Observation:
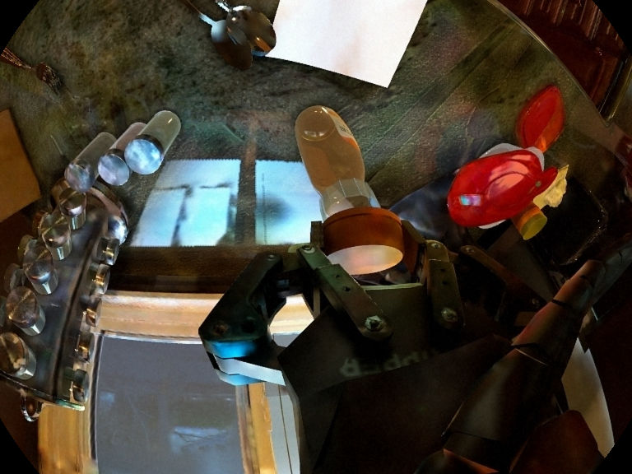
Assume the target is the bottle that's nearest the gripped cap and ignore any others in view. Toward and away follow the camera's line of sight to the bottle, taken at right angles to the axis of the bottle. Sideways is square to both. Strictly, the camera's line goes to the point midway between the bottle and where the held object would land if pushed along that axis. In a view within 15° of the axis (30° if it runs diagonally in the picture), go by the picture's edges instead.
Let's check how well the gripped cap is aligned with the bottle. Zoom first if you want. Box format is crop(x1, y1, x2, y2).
crop(260, 80, 470, 290)
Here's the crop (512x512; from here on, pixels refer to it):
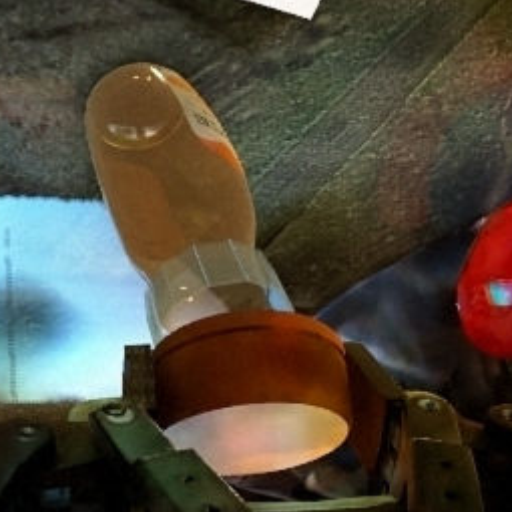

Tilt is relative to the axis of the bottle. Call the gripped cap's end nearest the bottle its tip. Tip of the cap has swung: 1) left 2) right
2

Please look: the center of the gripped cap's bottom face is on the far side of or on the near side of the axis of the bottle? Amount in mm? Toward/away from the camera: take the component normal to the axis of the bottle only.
20.1 mm to the near side

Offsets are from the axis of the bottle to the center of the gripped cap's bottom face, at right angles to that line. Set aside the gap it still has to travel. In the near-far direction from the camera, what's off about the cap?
It's too near the camera.

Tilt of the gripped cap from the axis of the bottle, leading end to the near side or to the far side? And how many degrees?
9° to the near side

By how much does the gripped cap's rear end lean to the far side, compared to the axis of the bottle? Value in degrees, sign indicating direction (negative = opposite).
9
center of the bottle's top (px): (225, 334)
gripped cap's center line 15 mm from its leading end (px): (250, 412)
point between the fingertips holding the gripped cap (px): (241, 369)
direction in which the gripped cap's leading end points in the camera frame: [-0.01, -0.88, 0.47]
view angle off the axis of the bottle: 48°
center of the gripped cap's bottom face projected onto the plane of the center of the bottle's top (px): (217, 290)
